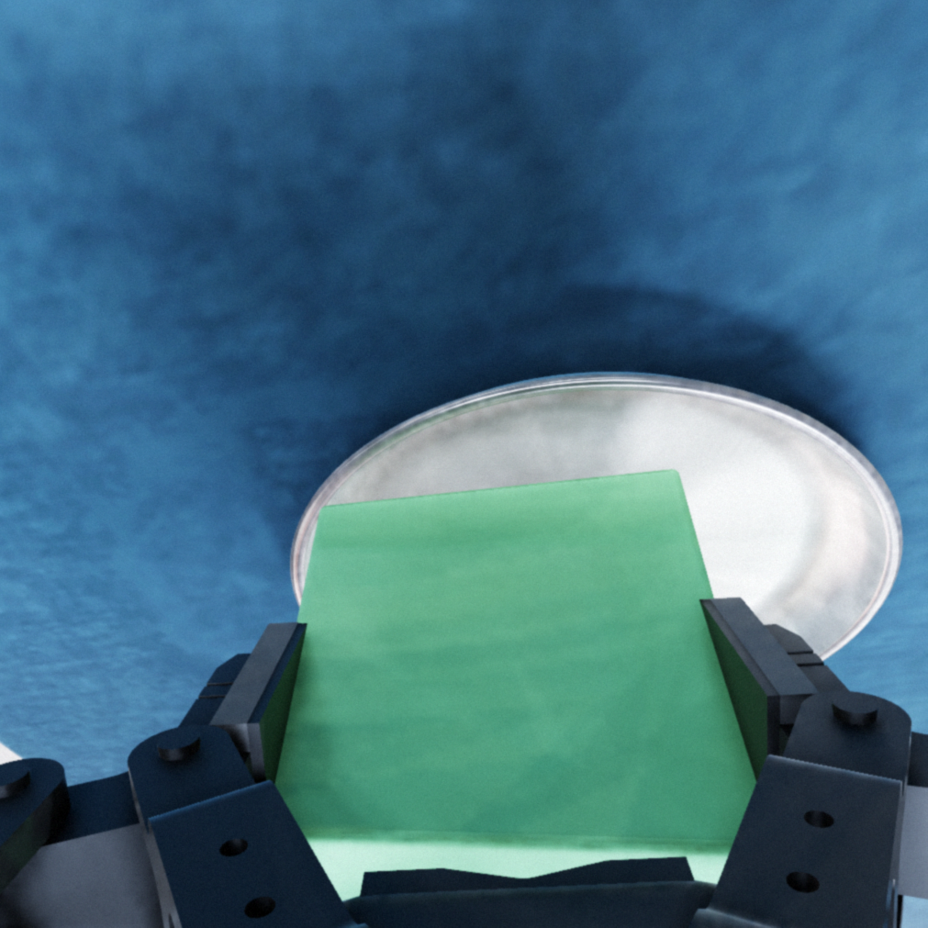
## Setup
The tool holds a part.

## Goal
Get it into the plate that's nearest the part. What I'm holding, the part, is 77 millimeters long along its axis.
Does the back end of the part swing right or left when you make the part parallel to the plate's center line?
left
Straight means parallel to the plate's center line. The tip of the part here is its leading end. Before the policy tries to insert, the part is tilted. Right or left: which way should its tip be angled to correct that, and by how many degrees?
Right, 4 degrees
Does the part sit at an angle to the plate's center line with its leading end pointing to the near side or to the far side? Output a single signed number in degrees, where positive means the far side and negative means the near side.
14
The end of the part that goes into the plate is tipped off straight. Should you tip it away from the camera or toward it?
toward
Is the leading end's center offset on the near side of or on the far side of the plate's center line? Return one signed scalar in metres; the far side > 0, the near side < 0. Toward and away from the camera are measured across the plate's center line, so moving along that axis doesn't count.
-0.0186
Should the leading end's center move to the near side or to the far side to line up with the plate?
far side
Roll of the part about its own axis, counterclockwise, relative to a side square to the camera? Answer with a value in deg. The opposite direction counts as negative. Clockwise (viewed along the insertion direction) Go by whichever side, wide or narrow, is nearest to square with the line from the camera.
-1
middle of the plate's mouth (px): (585, 594)
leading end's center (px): (505, 599)
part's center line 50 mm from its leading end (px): (529, 803)
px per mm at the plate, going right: 4.3
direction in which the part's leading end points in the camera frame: [-0.04, -0.55, 0.84]
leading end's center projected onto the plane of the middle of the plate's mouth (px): (504, 552)
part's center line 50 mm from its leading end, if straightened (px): (512, 840)
